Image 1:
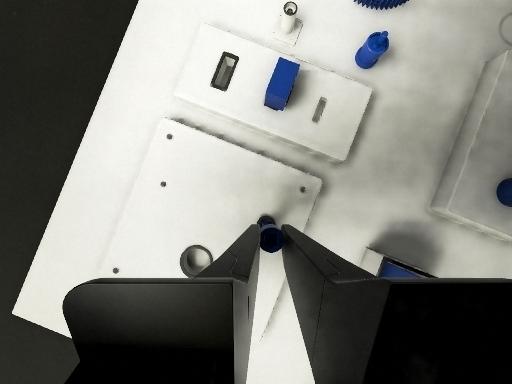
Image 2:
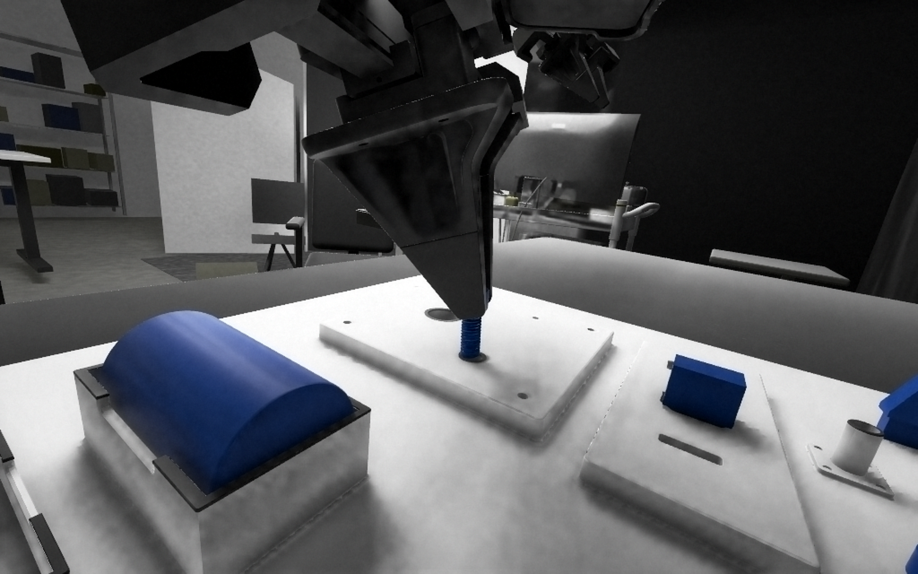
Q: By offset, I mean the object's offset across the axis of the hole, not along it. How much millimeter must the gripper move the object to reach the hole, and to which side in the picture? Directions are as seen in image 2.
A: 1 mm to the right

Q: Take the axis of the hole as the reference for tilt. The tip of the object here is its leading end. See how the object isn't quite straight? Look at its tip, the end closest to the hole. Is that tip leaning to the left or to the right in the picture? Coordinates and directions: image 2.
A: Right

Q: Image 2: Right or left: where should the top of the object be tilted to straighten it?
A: right

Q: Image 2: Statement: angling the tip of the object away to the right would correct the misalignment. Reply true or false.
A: false
